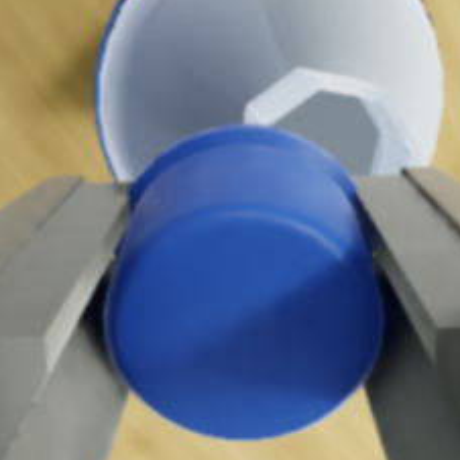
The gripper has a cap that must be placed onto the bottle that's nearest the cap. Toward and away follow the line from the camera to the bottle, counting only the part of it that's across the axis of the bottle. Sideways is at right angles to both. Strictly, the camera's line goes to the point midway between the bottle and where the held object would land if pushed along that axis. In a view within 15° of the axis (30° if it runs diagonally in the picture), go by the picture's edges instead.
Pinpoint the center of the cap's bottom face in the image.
(243, 250)
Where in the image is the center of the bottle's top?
(332, 170)
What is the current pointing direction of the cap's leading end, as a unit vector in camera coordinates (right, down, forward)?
[0.00, -0.52, 0.85]
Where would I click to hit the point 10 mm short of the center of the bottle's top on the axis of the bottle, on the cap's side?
(345, 184)
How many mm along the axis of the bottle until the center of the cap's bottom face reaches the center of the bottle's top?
22.4 mm
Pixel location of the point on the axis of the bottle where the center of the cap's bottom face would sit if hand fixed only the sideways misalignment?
(365, 205)
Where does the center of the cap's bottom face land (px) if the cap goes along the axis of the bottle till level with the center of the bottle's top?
(230, 208)
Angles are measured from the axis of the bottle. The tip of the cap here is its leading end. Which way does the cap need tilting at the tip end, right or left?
Left
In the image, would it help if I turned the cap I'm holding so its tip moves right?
No
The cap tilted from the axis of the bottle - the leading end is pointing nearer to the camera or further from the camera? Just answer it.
nearer
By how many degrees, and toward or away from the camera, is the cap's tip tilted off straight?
4.0 degrees, toward the camera.
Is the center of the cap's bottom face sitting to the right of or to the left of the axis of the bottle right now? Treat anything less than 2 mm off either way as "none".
left
